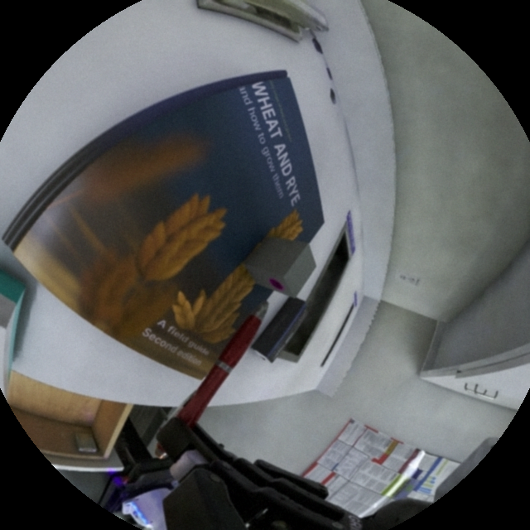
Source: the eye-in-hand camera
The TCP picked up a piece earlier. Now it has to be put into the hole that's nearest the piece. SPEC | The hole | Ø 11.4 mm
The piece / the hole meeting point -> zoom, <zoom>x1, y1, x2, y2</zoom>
<zoom>210, 250, 310, 350</zoom>
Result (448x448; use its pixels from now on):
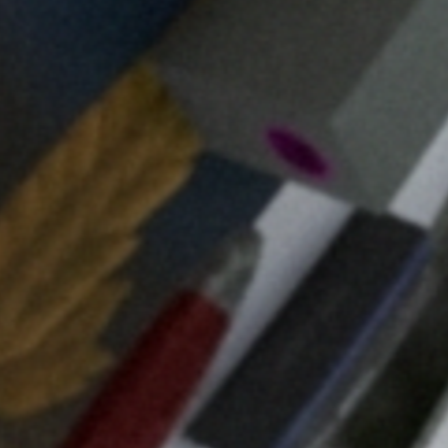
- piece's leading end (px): (253, 232)
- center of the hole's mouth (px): (297, 153)
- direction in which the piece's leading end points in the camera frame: [0.50, -0.68, 0.54]
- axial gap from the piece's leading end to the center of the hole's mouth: 15.4 mm
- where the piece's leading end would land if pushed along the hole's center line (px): (307, 161)
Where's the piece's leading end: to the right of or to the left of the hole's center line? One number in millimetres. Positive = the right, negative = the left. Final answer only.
2.2
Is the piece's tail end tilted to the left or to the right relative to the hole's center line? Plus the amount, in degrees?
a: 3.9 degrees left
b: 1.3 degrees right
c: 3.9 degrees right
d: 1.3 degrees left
c
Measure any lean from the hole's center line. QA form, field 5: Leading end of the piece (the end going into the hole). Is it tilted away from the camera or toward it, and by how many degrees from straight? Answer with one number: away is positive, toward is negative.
8.8°
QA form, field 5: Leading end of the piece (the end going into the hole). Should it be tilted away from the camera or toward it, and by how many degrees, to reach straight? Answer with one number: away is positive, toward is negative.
-8.8°
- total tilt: 9.6 degrees
